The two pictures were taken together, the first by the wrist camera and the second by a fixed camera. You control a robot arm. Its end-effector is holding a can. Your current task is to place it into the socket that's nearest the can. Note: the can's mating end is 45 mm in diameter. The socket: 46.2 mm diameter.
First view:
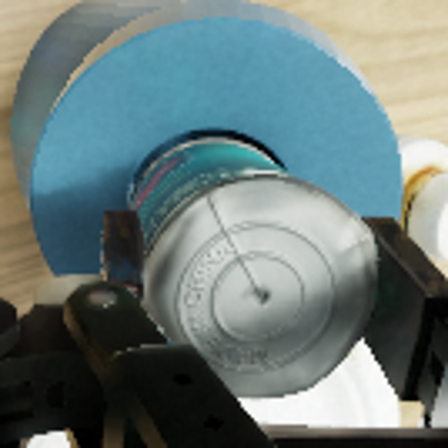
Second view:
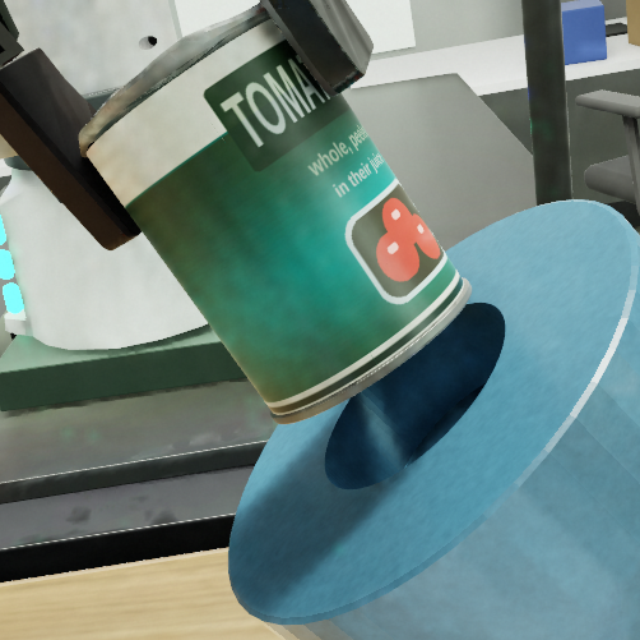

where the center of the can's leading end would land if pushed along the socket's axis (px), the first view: (209, 205)
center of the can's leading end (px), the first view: (209, 222)
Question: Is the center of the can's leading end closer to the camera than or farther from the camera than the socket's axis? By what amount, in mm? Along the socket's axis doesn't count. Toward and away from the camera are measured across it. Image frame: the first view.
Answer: 0.8 mm closer
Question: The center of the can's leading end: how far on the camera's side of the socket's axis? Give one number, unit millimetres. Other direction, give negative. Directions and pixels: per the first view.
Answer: 0.8
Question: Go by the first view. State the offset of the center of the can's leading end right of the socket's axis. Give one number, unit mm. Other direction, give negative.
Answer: 0.1
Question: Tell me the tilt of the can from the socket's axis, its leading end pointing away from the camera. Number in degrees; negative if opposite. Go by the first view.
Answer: 12
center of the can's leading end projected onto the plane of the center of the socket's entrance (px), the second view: (411, 390)
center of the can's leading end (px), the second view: (372, 352)
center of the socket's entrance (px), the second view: (411, 392)
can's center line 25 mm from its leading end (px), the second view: (296, 243)
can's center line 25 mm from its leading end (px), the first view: (225, 245)
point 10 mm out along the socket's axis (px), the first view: (209, 223)
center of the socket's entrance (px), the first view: (209, 207)
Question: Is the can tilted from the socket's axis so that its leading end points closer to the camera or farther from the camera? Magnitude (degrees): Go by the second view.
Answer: 9° closer
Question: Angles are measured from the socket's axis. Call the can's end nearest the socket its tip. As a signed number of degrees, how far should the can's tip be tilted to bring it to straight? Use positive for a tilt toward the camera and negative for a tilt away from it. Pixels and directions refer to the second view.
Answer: -9°
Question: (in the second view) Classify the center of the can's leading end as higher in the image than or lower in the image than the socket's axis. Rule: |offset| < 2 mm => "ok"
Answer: ok
